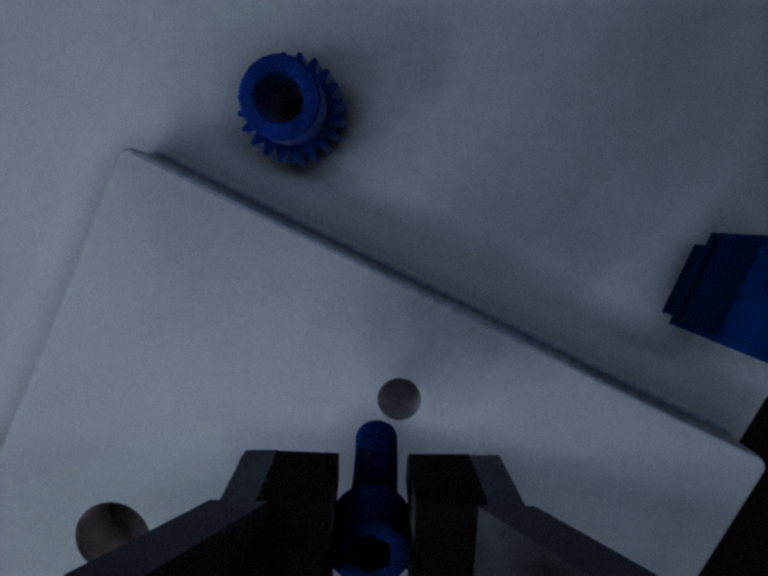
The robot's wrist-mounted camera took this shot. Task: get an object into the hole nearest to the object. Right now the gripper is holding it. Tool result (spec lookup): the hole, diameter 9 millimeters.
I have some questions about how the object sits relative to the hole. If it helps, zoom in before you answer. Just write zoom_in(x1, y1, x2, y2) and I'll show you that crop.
zoom_in(240, 326, 490, 576)
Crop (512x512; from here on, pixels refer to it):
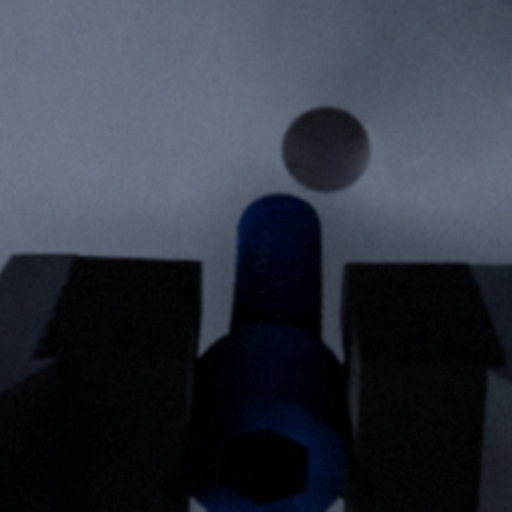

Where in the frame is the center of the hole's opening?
(326,150)

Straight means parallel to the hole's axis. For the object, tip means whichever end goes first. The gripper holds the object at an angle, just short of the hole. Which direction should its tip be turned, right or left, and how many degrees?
Right, 2.1 degrees

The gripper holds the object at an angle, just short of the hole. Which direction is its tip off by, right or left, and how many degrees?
Left, 2.1 degrees

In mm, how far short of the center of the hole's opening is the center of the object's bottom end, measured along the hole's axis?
11.1 mm

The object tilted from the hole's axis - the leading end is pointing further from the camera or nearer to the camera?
nearer

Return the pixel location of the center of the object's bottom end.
(279,224)

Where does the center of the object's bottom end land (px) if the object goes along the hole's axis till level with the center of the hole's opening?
(285,182)

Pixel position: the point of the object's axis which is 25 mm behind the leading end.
(267,433)

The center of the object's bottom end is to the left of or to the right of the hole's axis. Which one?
left

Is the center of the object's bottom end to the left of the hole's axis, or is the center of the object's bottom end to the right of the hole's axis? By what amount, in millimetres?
left, 4.0 mm

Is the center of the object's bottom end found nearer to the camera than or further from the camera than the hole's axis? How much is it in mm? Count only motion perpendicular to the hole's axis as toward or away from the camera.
further, 3.9 mm

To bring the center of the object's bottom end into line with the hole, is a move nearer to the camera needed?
yes

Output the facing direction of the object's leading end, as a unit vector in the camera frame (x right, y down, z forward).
[0.02, -0.37, 0.93]

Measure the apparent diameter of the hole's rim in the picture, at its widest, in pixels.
87 px

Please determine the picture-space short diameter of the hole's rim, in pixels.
83 px
